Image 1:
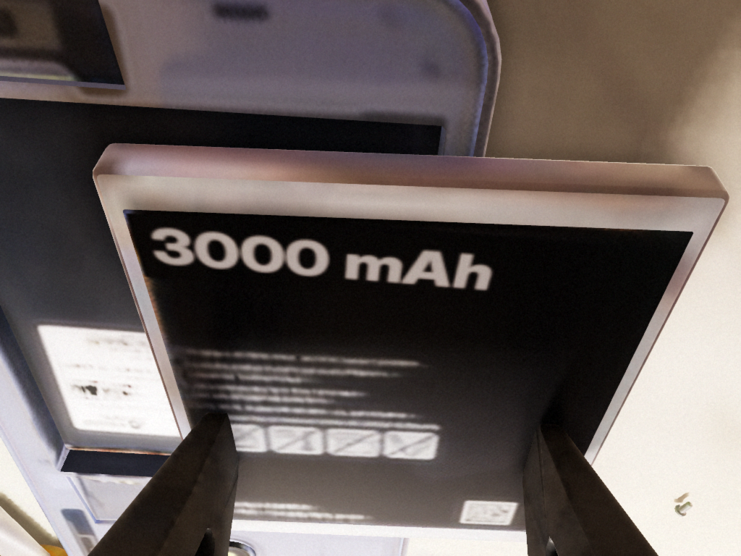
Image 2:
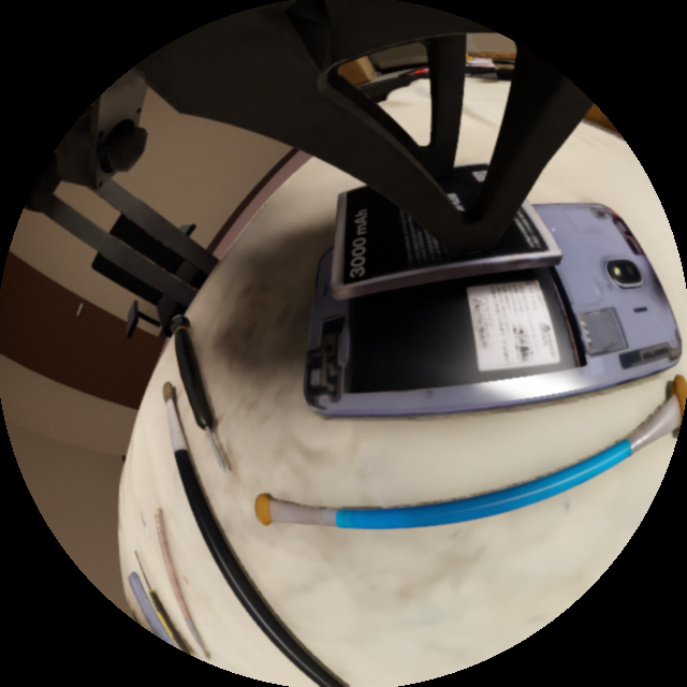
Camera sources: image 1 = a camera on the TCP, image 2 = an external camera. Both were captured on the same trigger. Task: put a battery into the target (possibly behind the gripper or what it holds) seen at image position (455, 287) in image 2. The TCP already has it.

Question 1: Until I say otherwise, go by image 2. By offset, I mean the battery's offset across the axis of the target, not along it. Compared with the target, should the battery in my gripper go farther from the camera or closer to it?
It should go closer to the camera.
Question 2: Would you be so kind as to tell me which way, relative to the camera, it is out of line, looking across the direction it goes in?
Away from the camera
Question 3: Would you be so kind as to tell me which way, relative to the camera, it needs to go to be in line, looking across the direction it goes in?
Toward the camera
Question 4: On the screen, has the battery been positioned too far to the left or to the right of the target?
It has been positioned too far to the left.
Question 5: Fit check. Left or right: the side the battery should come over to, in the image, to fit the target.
Right
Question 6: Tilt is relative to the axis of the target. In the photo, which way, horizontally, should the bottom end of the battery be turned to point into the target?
Right
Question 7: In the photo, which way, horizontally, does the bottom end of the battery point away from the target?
Left
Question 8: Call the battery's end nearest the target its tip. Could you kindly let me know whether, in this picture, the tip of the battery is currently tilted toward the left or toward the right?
The tip is tilted toward the left.
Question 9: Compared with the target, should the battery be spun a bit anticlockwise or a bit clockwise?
clockwise
